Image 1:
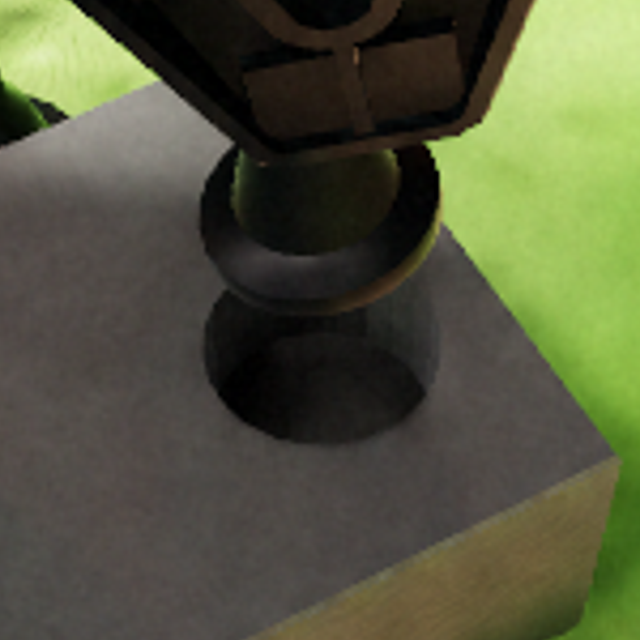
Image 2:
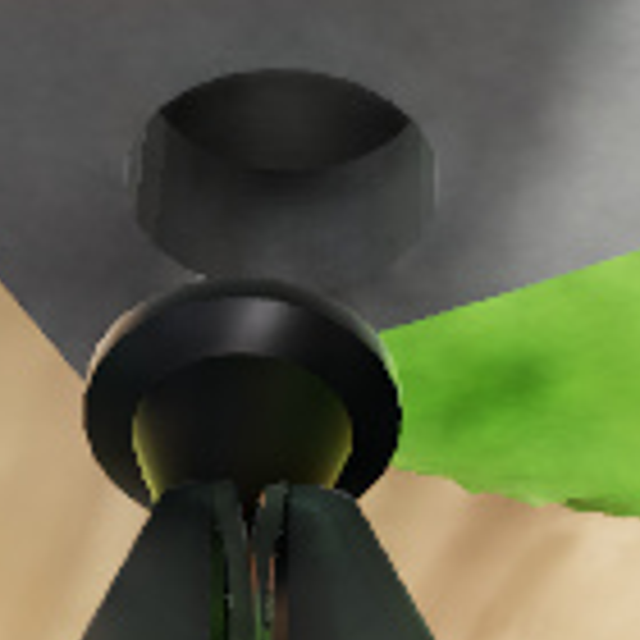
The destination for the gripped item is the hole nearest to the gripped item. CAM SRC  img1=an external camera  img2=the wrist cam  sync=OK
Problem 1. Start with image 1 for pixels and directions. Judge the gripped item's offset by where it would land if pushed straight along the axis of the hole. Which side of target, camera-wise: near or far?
Near.

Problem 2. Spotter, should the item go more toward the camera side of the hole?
No

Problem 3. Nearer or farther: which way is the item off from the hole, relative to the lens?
Nearer

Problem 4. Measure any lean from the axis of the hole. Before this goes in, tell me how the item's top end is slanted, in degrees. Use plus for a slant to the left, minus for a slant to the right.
+9.4°
